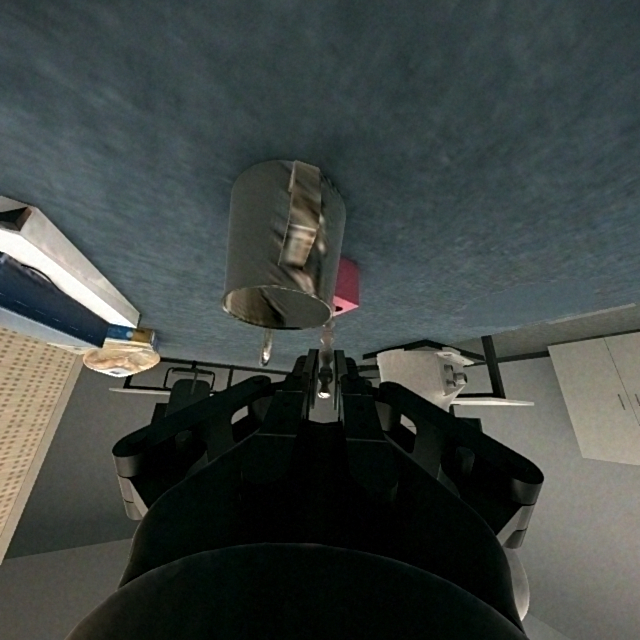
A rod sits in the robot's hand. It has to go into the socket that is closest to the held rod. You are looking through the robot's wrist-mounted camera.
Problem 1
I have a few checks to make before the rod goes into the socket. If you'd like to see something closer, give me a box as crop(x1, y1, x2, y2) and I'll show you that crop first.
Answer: crop(280, 270, 380, 370)
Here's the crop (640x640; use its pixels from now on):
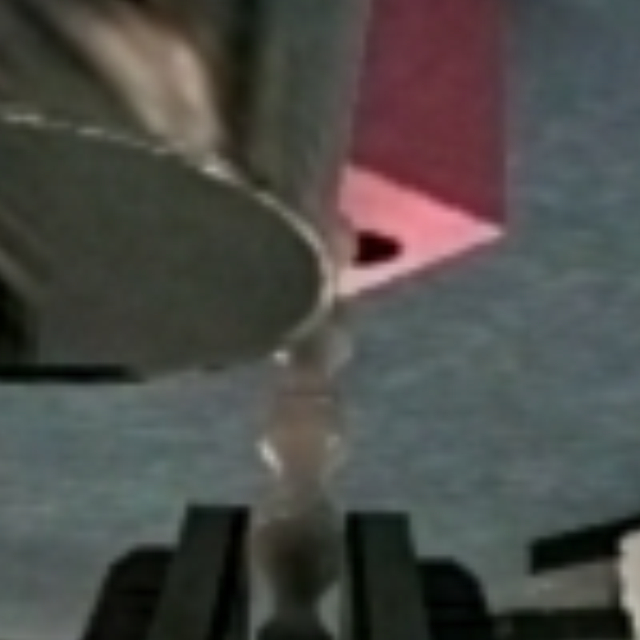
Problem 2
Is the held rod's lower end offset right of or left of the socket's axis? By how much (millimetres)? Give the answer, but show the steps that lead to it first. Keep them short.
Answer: Leading end at (317, 229), socket at (358, 249)
Gap along the axis ≈ 2.0 mm
Pushed straight in, it lands at (317, 215)
Its miss has a component of 41.9 px left
Scale that way ≈ 7.22 px/mm
Offset = 41.9 / 7.22 = 5.8 mm
=> left, 5.8 mm
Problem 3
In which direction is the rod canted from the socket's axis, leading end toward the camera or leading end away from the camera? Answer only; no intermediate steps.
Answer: away
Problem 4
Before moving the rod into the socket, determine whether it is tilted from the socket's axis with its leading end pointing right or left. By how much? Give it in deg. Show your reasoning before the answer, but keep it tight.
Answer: Leading end at (317, 229)
50 mm back along its center line: (298, 551)
If it were straight, that would be at (306, 600)
The difference has a component of 7.1 px left
At about 8.48 px/mm, that's 7.1 / 8.48 = 0.8 mm
Its back end leans asin(0.8 / 50) = 1° that way, so its leading end points right
=> right, 1°
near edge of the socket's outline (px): (359, 232)
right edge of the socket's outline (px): (401, 250)
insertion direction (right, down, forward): [0.04, -0.93, 0.36]
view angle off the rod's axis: 47°
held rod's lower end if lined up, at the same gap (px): (358, 262)
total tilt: 19°
